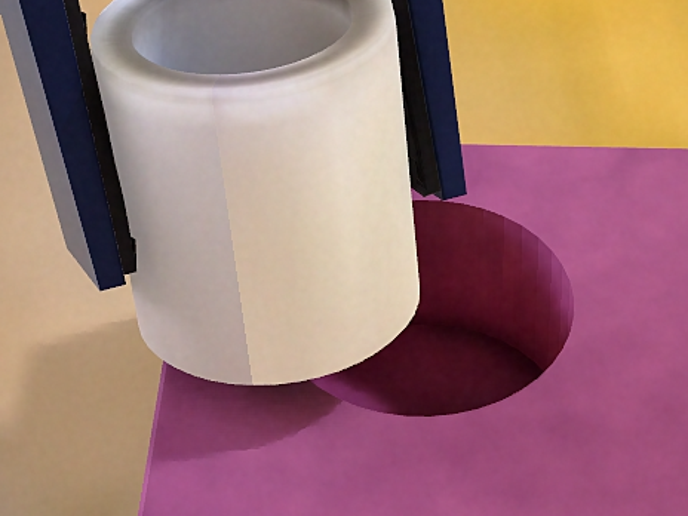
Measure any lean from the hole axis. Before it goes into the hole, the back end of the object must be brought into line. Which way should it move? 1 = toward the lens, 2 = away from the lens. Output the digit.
1

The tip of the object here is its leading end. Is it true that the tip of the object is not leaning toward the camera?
No

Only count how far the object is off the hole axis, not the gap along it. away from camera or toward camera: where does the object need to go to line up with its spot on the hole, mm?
away from camera, 4.0 mm

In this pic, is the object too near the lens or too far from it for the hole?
Too near

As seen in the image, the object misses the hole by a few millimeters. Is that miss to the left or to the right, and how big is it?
To the left, 21.7 mm

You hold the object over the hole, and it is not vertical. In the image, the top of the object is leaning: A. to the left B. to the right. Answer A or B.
A
